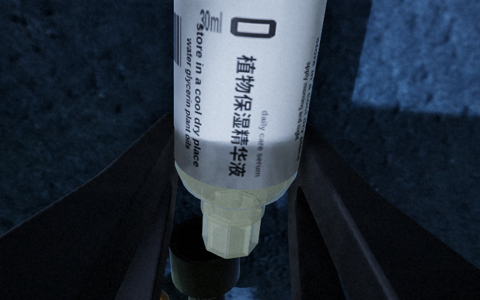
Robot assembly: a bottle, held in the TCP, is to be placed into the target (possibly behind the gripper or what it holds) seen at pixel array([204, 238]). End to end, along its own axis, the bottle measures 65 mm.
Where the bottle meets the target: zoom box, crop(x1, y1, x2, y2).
crop(100, 30, 370, 300)
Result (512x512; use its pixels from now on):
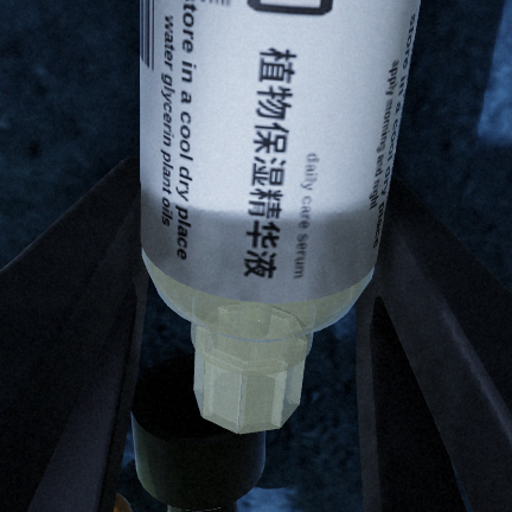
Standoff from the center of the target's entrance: 1.5 mm
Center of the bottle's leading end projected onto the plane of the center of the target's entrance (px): x=246, y=405
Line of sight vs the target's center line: 48.6°

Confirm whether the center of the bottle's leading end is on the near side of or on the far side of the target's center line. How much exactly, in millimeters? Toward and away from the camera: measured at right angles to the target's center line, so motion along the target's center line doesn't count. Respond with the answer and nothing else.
Near side, 2.2 mm

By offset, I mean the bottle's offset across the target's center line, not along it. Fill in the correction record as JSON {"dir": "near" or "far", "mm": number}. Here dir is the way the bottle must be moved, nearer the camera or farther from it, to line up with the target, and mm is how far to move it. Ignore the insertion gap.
{"dir": "far", "mm": 2.2}
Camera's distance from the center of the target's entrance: 10.8 cm
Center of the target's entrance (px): x=198, y=395

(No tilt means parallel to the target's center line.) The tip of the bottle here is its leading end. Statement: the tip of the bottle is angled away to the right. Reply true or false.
false

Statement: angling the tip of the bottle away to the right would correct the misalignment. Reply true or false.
true
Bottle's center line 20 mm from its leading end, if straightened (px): x=246, y=267

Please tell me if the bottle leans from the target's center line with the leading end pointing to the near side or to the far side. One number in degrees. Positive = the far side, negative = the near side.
-0.3
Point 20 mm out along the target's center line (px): x=193, y=269
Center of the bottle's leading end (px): x=246, y=396
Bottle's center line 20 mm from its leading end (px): x=257, y=266
